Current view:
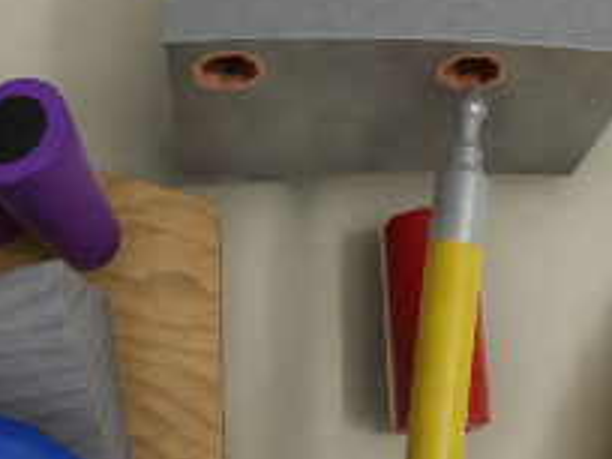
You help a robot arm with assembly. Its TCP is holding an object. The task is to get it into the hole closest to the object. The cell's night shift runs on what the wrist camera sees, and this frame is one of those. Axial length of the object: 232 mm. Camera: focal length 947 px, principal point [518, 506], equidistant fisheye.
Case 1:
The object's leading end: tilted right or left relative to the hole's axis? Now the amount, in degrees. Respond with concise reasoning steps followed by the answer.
Leading end at [472, 87]
50 mm back along its center line: [442, 364]
If it were straight, that would be at [497, 360]
The difference has a component of 55.6 px left
At about 6.21 px/mm, that's 55.6 / 6.21 = 9.0 mm
Its tail end leans asin(9.0 / 50) = 10° that way, so its leading end points right
Answer: right, 10°
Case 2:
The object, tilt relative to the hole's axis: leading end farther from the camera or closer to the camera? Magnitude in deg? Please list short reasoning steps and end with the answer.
If it were straight, the object would be seen about 60° from end-on
It's seen about 63° from end-on
Its tail end leans 63 - 60 = 3° farther from the camera, so its leading end points closer to the camera
Answer: closer, 3°
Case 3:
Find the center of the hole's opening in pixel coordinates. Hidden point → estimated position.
[471, 72]
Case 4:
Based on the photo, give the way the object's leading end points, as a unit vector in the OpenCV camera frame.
[0.09, -1.00, 0.03]
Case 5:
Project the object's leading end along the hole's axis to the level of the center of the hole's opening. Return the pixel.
[470, 71]
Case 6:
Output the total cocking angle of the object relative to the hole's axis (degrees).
11°
